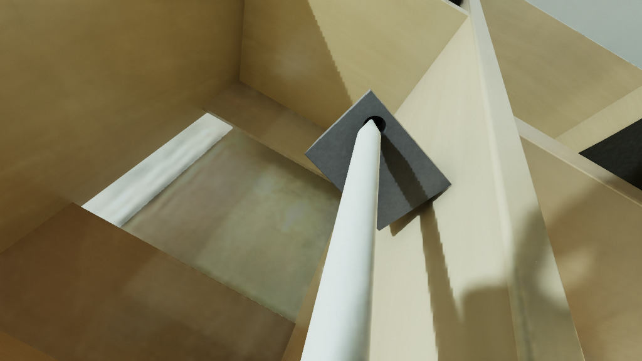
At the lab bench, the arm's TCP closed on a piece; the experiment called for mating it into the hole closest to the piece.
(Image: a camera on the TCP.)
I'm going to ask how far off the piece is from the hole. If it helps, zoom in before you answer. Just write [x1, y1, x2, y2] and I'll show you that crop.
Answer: [310, 50, 410, 150]
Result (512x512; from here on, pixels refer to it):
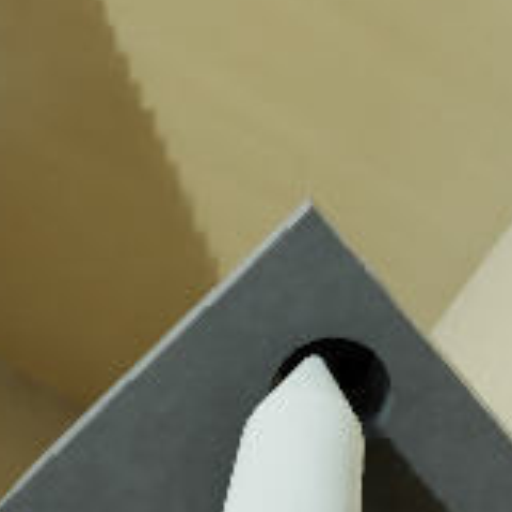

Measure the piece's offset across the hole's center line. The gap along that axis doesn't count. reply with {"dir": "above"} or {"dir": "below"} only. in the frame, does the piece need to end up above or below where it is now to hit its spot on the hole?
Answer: {"dir": "below"}

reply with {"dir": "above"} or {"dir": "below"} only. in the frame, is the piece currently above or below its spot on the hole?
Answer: {"dir": "above"}

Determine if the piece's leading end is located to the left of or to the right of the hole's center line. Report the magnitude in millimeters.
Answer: 2 mm left

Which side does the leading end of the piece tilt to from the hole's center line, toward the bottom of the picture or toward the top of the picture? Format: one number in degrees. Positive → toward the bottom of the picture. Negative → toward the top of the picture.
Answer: -11.7

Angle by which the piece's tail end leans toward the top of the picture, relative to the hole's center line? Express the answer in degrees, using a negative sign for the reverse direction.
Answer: -11.7

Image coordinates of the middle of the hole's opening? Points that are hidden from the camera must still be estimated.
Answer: [330, 399]

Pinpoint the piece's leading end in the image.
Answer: [313, 364]

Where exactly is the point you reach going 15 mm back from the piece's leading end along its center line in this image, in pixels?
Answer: [303, 434]

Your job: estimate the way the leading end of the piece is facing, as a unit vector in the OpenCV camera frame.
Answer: [0.22, -0.56, 0.80]

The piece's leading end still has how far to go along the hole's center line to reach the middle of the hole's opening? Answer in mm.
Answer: Hard to tell when looking along the axis: roughly 0 to 5 mm. A side view would settle it.

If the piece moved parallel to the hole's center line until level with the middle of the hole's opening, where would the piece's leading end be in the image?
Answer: [313, 361]
